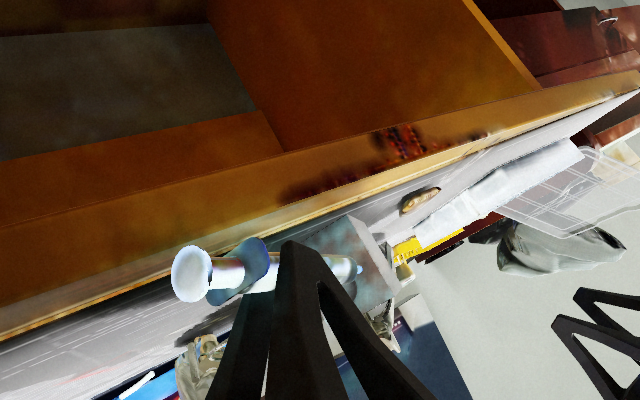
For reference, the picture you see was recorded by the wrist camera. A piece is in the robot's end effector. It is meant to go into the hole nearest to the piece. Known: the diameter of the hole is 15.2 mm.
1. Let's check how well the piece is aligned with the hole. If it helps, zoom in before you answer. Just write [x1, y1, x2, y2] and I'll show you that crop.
[320, 200, 450, 330]
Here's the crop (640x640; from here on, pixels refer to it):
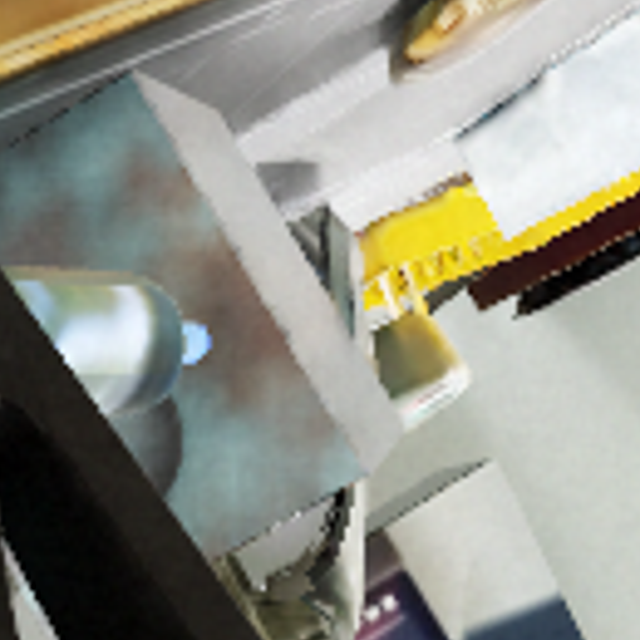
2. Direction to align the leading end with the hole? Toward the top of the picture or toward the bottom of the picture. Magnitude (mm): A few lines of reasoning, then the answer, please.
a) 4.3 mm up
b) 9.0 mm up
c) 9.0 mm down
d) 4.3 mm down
Leading end at [192, 340], hole at [99, 439]
Gap along the axis ≈ 6.5 mm
Pushed straight in, it lands at [205, 338]
Its miss has a component of 102.9 px toward the top of the picture
Scale that way ≈ 11.41 px/mm
Offset = 102.9 / 11.41 = 9.0 mm
Answer: c
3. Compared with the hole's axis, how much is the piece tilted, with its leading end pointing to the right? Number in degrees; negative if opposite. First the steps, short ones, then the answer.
Leading end at [192, 340]
20 mm back along its center line: [75, 343]
If it were straight, that would be at [146, 351]
The difference has a component of 73.0 px to the left
At about 12.87 px/mm, that's 73.0 / 12.87 = 5.7 mm
Its rear end leans asin(5.7 / 20) = 17° that way, so its leading end points to the right
Answer: 17
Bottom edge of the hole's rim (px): [100, 527]
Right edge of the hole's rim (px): [184, 441]
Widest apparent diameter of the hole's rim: 176 px
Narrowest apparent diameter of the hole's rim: 165 px
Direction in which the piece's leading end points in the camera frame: [0.54, 0.14, 0.83]
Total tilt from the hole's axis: 17 degrees
